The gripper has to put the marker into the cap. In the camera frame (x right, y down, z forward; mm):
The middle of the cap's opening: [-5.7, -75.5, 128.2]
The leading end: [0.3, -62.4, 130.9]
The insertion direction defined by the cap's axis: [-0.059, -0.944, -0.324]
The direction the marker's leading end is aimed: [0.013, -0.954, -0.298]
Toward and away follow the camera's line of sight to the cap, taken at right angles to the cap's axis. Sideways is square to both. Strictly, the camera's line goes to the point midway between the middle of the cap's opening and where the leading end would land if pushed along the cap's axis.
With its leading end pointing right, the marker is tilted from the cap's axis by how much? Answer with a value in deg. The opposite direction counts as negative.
4
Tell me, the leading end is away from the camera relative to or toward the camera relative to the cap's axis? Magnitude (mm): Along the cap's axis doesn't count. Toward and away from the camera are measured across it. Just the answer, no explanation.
Toward, 1.8 mm
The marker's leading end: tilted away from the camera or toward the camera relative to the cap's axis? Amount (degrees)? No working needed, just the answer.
Away, 2 degrees
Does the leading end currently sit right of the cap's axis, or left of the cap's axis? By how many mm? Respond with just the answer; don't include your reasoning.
Right, 5.2 mm
